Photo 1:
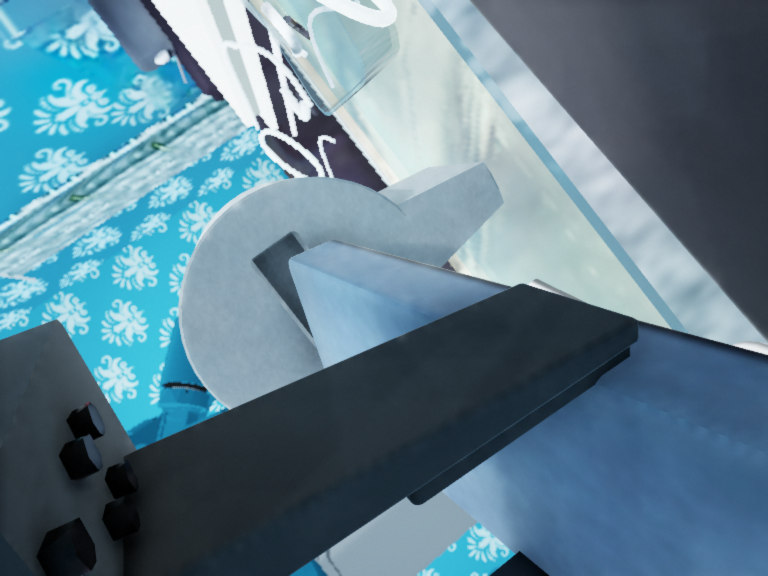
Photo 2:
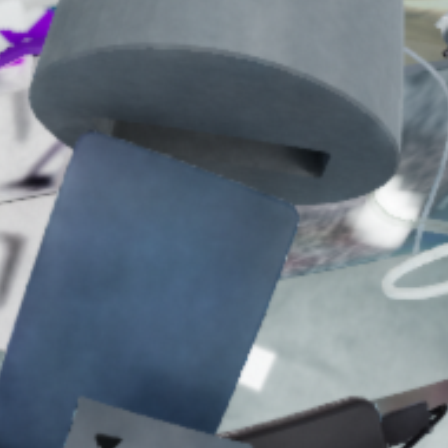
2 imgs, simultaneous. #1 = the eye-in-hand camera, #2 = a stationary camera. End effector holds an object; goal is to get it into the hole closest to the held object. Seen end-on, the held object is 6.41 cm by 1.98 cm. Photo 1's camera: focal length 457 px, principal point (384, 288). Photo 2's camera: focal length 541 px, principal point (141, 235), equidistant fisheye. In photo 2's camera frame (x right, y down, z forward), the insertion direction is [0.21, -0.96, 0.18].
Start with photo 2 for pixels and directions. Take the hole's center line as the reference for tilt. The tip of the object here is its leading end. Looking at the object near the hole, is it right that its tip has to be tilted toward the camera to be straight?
No
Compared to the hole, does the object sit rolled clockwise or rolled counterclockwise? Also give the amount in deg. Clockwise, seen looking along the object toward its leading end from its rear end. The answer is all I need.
clockwise, 16°
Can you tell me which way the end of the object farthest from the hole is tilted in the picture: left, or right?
Left
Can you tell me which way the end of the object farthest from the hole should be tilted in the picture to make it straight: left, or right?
Right
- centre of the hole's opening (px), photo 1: (321, 311)
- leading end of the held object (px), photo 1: (332, 322)
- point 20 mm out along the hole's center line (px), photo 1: (332, 326)
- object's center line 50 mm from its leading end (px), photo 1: (411, 368)
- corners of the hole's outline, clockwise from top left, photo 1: (247, 261), (294, 228), (385, 354), (345, 386)
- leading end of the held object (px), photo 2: (192, 167)
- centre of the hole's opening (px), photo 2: (210, 147)
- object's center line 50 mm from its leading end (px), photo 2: (131, 334)
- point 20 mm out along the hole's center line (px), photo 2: (197, 215)
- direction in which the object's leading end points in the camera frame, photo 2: [0.34, -0.94, -0.06]
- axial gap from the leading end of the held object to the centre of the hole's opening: 6.5 mm
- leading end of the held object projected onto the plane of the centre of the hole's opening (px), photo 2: (196, 146)
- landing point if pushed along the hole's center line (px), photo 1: (328, 318)
